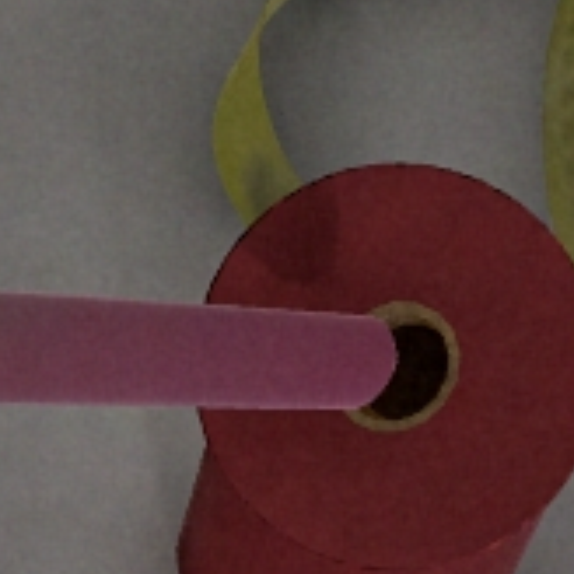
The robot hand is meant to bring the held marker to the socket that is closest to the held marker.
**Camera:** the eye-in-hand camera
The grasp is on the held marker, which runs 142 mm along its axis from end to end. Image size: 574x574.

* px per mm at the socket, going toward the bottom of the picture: 8.1

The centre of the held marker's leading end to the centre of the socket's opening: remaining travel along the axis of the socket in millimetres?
Can't tell exactly when looking along the axis: probably 9 to 41 mm. A side view would help.
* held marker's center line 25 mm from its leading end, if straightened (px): [360, 355]
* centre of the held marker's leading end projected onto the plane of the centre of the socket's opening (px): [381, 364]
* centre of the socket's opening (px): [395, 367]
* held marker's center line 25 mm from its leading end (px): [245, 354]
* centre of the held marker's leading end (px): [374, 361]
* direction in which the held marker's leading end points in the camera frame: [0.60, 0.01, 0.80]
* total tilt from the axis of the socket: 31.1°
